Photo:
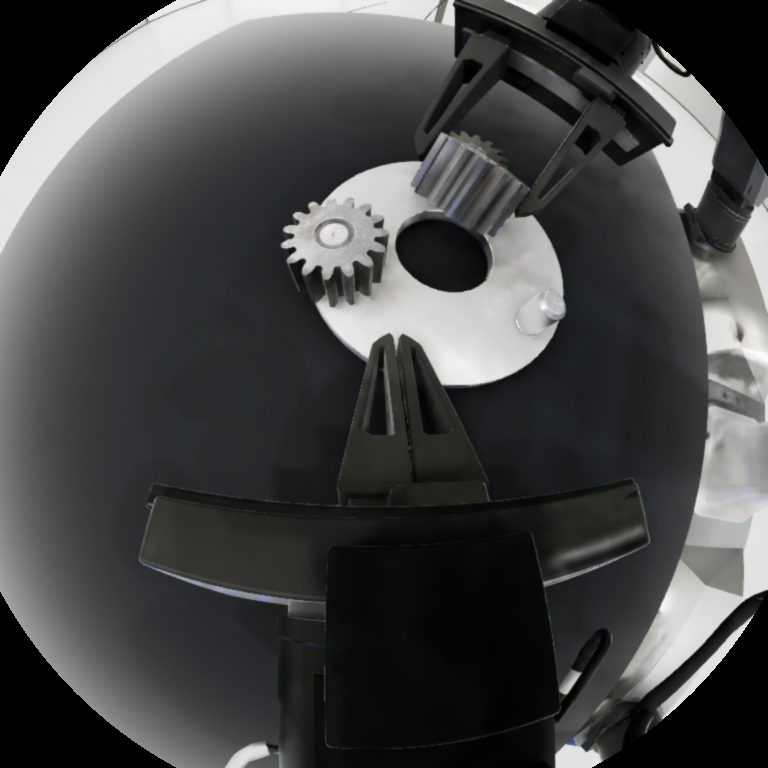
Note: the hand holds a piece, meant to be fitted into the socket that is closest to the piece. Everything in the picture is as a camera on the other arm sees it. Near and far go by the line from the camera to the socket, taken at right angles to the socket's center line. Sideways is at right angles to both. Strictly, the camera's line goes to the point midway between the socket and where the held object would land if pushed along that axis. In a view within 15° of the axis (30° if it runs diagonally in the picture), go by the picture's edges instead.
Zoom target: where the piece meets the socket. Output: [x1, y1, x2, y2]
[320, 80, 570, 330]
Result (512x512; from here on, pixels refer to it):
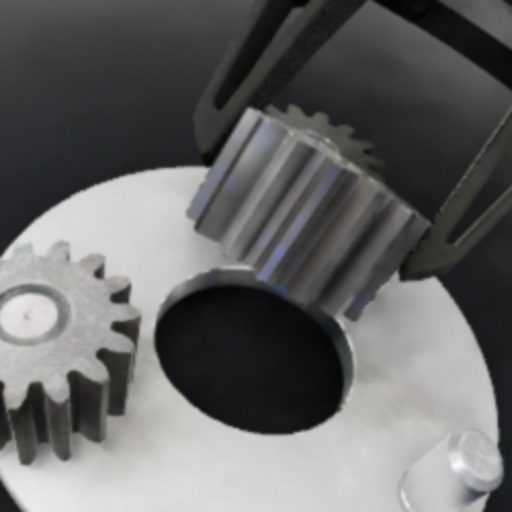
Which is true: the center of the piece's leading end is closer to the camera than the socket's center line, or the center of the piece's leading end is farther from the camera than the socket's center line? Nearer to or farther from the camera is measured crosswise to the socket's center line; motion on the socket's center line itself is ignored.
Farther
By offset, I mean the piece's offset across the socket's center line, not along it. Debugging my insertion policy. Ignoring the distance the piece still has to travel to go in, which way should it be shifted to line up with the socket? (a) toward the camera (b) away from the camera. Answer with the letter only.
a
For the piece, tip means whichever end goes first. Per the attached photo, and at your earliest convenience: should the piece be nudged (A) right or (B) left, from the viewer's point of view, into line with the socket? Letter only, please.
A
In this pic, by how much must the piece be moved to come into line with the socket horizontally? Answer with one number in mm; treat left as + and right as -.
-3.6 mm
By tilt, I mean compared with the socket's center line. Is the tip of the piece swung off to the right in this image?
No.
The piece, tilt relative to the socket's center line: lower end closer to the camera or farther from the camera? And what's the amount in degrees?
Closer, 30 degrees
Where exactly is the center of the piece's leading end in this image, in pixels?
(275, 259)
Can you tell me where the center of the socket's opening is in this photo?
(257, 343)
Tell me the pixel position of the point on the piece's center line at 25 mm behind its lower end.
(339, 165)
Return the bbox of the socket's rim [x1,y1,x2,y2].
[153, 267, 354, 434]
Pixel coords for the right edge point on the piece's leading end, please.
(359, 315)
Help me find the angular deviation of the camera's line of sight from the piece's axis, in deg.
76 degrees
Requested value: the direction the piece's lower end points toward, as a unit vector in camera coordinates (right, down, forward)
[-0.41, 0.51, 0.75]
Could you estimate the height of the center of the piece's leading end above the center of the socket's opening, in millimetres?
26.0 mm
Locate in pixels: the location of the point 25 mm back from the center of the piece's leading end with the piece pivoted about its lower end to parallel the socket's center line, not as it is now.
(310, 173)
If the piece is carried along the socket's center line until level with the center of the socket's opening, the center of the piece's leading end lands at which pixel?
(247, 329)
